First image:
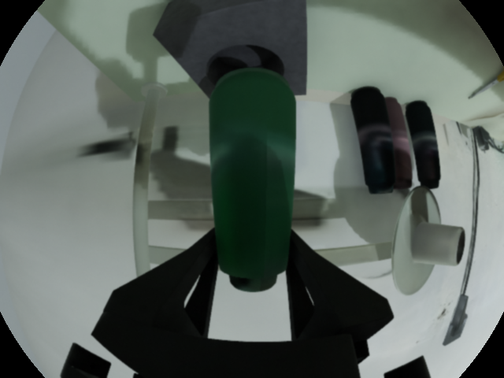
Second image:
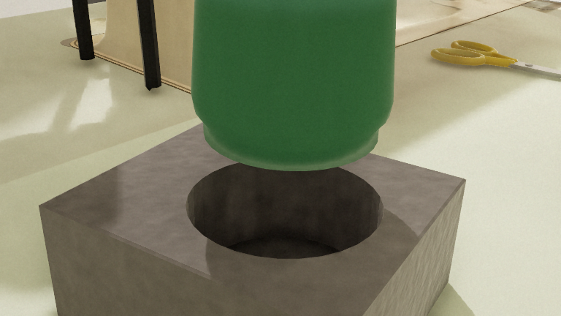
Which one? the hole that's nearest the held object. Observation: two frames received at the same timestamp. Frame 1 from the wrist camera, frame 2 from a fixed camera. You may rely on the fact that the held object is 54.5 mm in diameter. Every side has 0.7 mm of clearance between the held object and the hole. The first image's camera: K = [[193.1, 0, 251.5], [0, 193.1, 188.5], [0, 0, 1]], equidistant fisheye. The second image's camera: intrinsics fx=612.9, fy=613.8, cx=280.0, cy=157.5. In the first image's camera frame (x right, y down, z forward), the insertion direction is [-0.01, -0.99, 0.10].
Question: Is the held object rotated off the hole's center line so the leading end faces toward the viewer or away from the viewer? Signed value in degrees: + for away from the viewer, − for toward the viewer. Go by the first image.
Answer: -1
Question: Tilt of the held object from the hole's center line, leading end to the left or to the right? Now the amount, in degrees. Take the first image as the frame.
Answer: 0°
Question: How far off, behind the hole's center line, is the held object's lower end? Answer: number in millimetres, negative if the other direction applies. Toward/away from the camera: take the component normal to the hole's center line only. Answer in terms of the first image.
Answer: -3
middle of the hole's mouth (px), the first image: (245, 72)
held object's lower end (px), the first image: (252, 91)
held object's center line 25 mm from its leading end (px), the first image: (252, 124)
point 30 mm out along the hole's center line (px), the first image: (244, 106)
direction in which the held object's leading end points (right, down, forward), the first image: [0.00, -1.00, 0.09]
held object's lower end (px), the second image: (290, 130)
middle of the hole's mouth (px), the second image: (284, 201)
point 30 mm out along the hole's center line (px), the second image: (287, 102)
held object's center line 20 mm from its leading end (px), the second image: (293, 61)
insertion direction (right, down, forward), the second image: [-0.02, 0.90, 0.44]
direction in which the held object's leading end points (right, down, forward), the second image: [-0.03, 0.89, 0.45]
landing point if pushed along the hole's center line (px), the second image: (288, 190)
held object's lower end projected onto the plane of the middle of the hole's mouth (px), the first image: (252, 69)
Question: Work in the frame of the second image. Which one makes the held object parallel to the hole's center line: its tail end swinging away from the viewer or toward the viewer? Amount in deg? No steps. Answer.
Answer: 1° away
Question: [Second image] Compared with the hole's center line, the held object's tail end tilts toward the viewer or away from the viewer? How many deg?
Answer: 1° toward
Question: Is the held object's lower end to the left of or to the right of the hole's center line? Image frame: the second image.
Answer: right
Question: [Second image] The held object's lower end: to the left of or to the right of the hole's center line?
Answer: right
